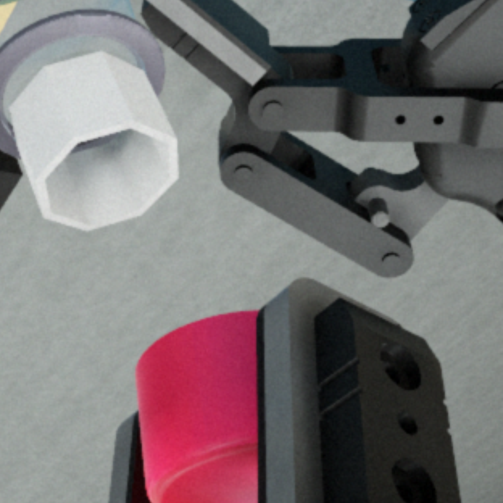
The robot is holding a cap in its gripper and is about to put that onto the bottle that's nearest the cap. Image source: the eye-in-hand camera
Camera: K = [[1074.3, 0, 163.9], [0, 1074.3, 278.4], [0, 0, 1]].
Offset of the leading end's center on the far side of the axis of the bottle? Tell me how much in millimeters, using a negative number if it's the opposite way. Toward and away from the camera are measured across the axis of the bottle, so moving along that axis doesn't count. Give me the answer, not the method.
+5.9
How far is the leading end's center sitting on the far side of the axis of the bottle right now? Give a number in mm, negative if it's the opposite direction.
+5.9
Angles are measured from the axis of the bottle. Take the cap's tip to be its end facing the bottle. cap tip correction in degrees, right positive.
-14
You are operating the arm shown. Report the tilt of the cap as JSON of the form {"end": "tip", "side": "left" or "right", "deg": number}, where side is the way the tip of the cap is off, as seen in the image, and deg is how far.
{"end": "tip", "side": "right", "deg": 14}
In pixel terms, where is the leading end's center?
x=239, y=365
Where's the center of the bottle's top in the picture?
x=109, y=178
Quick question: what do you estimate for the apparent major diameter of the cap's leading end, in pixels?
209
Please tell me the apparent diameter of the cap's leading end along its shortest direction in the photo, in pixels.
100
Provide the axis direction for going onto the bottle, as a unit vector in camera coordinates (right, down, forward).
[-0.33, -0.77, 0.54]
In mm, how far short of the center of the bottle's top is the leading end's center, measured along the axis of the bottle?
36.1 mm
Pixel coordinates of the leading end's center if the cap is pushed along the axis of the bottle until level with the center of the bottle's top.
x=156, y=183
